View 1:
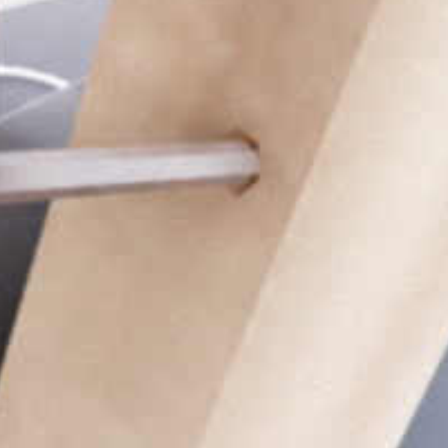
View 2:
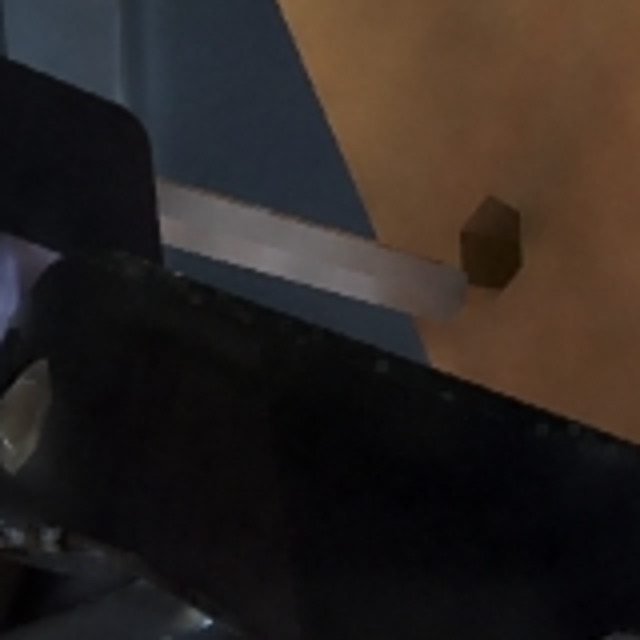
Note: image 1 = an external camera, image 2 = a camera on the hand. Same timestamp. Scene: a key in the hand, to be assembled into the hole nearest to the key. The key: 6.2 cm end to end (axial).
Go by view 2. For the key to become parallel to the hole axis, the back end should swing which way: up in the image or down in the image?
Down

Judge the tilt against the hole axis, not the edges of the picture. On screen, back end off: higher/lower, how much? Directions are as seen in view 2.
Higher, 6°
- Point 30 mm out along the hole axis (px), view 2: [128, 183]
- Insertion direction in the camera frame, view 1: [0.68, -0.04, 0.73]
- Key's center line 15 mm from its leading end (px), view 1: [121, 170]
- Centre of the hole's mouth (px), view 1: [236, 162]
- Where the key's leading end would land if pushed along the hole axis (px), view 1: [260, 161]
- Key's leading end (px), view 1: [244, 162]
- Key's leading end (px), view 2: [449, 293]
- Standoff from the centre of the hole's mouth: 0.24 cm

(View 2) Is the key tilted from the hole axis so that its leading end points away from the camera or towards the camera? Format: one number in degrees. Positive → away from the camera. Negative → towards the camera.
1

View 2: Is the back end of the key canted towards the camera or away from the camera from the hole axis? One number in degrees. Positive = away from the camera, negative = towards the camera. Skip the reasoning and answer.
-1

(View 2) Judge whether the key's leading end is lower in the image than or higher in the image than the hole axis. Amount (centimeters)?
0.36 cm lower

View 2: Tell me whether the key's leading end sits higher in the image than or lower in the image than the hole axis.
Lower

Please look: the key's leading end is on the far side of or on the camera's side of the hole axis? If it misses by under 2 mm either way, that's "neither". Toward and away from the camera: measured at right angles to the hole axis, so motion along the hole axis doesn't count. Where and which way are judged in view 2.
neither

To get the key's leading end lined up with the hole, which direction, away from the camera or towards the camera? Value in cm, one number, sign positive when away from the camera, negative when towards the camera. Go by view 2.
-0.07
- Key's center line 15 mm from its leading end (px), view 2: [278, 243]
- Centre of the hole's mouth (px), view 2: [490, 248]
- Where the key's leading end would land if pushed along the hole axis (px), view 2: [476, 298]
